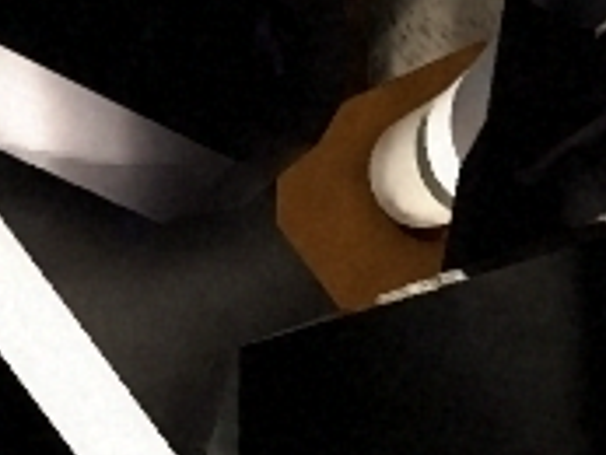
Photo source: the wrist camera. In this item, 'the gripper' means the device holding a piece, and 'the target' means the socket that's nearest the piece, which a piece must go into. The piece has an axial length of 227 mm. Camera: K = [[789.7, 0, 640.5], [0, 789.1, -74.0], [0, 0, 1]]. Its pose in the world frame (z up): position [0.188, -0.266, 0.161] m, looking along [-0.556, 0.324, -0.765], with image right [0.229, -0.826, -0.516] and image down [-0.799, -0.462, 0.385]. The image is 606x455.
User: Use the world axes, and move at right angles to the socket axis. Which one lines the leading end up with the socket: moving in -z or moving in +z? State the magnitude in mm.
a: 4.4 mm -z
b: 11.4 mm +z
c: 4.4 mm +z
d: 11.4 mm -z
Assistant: a
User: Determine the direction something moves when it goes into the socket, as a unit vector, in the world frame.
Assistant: [-0.84, 0.54, 0.00]
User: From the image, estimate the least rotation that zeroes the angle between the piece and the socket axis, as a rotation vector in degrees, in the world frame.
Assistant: [2, 3, 0]
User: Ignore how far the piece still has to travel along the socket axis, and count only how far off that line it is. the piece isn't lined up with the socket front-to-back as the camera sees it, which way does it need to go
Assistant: back, away from the camera
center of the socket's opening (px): (433, 175)
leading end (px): (417, 171)
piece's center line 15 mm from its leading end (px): (440, 161)
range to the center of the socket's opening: 25.1 cm
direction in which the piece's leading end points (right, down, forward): [-0.61, 0.40, 0.68]
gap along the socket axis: 2.2 mm
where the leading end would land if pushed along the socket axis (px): (414, 173)
